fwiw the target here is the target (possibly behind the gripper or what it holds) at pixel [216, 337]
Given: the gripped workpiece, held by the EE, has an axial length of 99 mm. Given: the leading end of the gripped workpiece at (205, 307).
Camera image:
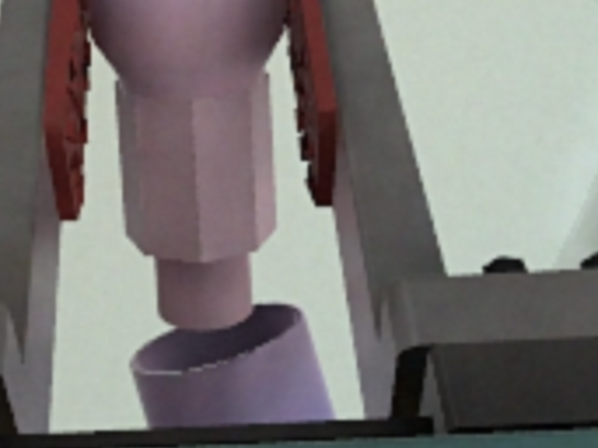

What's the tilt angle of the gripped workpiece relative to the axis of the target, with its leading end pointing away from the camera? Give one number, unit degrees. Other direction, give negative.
+13
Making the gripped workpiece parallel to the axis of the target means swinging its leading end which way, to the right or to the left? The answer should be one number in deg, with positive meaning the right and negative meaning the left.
+12
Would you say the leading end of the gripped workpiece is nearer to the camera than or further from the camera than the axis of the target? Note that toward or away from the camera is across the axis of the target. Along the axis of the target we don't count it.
Nearer
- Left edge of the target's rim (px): (138, 362)
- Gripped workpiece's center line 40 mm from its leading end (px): (187, 22)
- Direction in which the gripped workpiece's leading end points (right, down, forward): [0.06, 0.98, 0.17]
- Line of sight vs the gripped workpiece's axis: 64°
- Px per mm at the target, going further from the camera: 2.0
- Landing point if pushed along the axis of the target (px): (217, 347)
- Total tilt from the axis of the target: 18°
